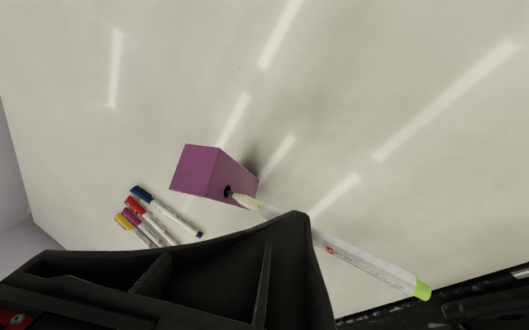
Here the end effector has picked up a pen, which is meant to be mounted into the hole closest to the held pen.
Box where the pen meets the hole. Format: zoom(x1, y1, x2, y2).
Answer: zoom(200, 160, 300, 260)
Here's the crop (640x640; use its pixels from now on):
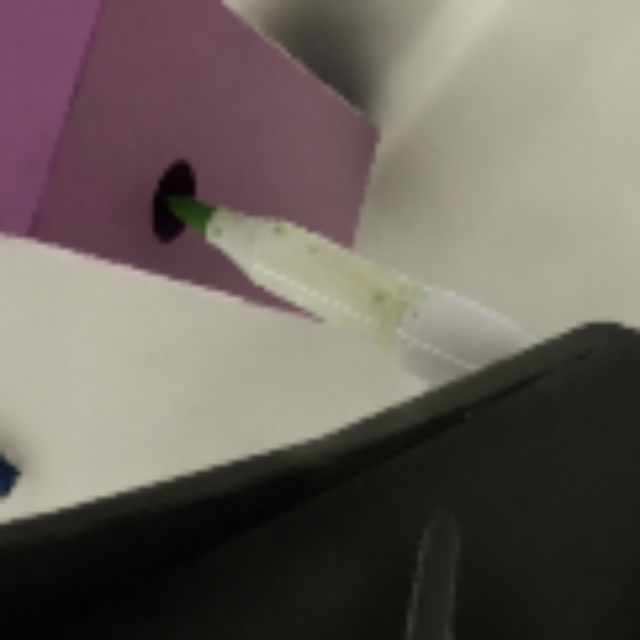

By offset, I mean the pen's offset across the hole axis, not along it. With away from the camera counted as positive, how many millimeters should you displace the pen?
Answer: 2.4 mm

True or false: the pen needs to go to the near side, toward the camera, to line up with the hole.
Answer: False

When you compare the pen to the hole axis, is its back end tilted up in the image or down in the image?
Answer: down

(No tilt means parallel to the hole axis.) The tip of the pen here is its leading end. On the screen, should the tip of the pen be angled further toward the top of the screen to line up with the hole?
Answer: No

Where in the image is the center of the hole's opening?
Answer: (174, 201)

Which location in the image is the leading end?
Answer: (169, 200)

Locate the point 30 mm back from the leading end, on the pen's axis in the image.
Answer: (376, 305)

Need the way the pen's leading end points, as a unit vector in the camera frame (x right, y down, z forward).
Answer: [-0.87, -0.36, 0.35]

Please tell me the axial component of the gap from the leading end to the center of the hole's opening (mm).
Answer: 0.6 mm

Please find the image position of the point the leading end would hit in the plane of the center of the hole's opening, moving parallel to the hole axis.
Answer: (165, 199)

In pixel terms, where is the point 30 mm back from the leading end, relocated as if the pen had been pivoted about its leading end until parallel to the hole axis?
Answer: (393, 246)
